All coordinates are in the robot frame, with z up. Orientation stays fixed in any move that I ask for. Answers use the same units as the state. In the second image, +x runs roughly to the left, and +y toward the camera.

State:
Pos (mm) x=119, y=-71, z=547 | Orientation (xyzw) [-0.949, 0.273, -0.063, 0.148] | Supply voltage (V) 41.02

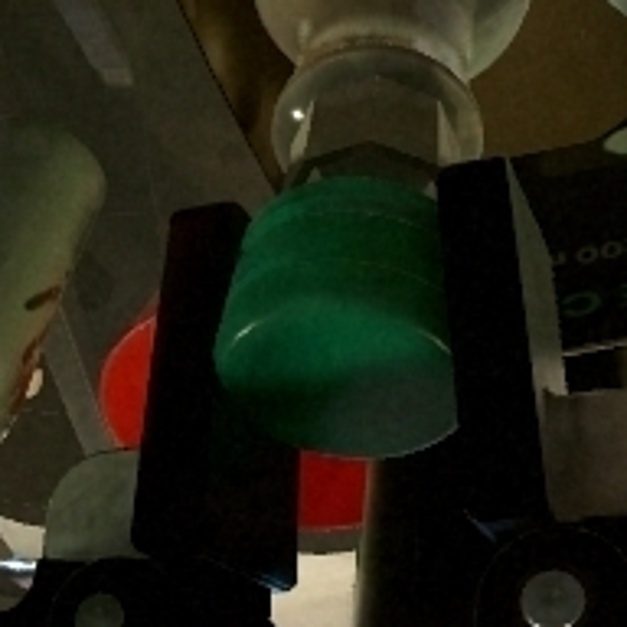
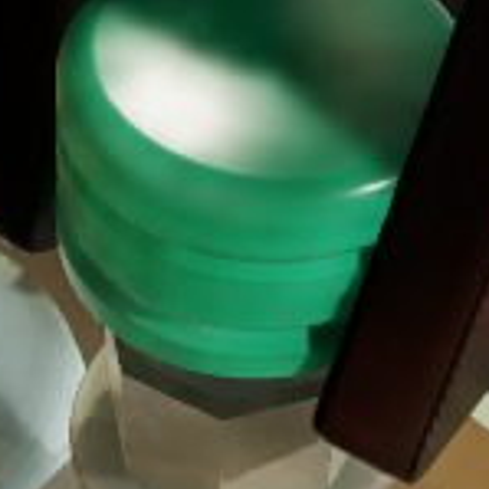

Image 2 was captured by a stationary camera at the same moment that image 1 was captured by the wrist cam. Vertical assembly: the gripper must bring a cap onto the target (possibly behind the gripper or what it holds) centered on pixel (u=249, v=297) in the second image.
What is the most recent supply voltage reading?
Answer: 41.02 V
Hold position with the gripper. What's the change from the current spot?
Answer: x=0, y=0, z=0
